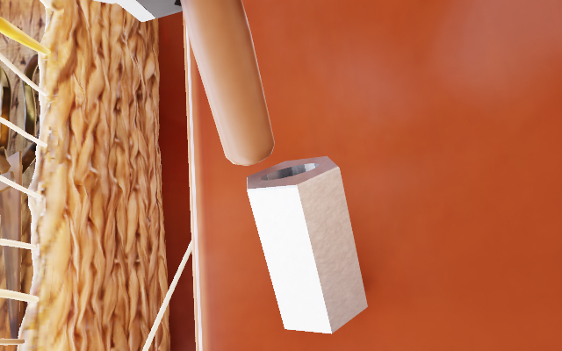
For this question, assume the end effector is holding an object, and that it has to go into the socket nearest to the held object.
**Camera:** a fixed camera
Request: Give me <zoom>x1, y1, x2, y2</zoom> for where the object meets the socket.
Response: <zoom>30, 0, 320, 290</zoom>
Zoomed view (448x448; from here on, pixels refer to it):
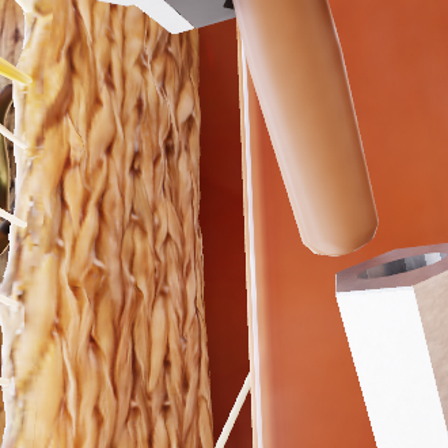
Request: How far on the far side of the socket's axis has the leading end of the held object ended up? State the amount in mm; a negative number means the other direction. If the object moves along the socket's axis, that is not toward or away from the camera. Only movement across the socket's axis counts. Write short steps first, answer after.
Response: Leading end at [345, 249], socket at [402, 265]
Gap along the axis ≈ 4.3 mm
Pushed straight in, it lands at [350, 268]
Its miss has a component of 10.0 px away from the camera
Scale that way ≈ 1.16 px/mm
Offset = 10.0 / 1.16 = 8.6 mm
Answer: 8.6
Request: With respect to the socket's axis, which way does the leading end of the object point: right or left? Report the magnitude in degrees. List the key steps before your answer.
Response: Leading end at [345, 249]
30 mm back along its center line: [308, 108]
If it were straight, that would be at [308, 108]
The difference has a component of 0.4 px right
At about 4.96 px/mm, that's 0.4 / 4.96 = 0.1 mm
Its back end leans asin(0.1 / 30) = 0° that way
Answer: 0°
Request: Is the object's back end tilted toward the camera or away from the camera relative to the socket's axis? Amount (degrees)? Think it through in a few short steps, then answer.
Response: If it were straight, the object would be seen about 78° from end-on
It's seen about 78° from end-on
Its back end leans 78 - 78 = 0°
Answer: 0°
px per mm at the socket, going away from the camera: 1.3
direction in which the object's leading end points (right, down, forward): [0.23, 0.94, 0.26]
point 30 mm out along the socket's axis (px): [366, 116]
